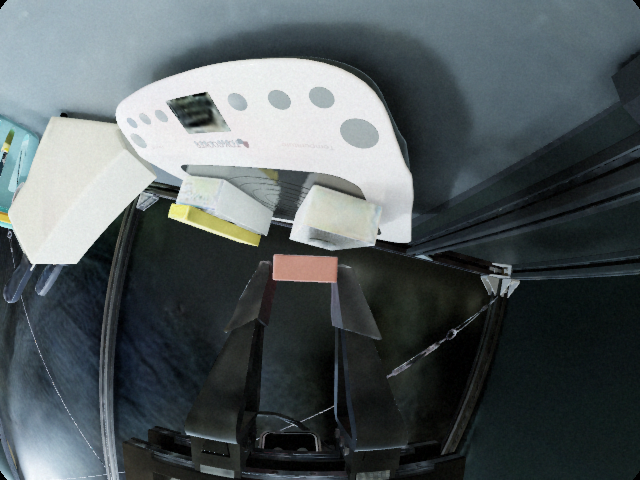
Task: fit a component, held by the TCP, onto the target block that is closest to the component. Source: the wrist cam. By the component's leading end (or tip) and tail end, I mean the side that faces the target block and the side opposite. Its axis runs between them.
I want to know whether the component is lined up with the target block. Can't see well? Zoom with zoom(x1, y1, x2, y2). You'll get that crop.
zoom(200, 130, 420, 350)
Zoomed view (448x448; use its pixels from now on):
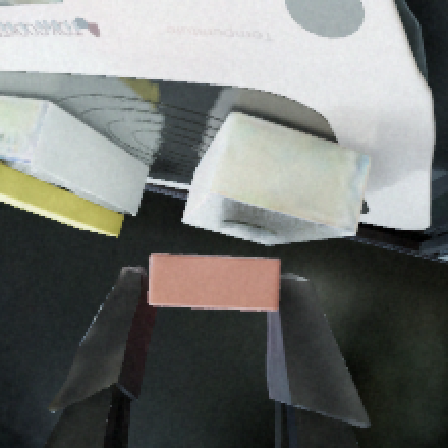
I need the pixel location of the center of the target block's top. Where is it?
(250, 230)
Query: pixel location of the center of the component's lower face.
(215, 254)
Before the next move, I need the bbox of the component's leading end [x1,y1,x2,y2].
[149, 250, 281, 256]
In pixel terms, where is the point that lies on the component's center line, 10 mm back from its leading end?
(214, 293)
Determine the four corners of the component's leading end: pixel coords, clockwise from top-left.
(149, 250), (281, 255), (254, 256), (177, 253)
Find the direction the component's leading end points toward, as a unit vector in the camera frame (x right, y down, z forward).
[0.04, -1.00, 0.06]
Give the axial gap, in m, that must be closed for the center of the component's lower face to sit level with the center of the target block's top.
0.011 m
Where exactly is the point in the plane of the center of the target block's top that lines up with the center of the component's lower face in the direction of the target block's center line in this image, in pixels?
(225, 214)
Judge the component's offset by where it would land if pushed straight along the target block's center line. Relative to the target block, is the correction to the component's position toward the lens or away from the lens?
Away from the lens
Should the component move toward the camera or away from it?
away
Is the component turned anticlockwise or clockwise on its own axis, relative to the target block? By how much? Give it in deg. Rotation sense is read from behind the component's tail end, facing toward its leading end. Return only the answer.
Anticlockwise, 9°
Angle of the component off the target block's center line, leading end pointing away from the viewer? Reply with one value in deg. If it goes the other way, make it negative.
-4
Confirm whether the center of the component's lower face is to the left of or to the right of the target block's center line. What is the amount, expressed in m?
Left, 0.008 m
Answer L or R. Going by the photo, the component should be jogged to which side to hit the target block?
R
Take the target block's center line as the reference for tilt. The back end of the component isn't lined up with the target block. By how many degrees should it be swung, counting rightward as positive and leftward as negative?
-12°
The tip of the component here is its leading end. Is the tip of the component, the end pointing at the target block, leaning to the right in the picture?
No
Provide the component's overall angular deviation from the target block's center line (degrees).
12°
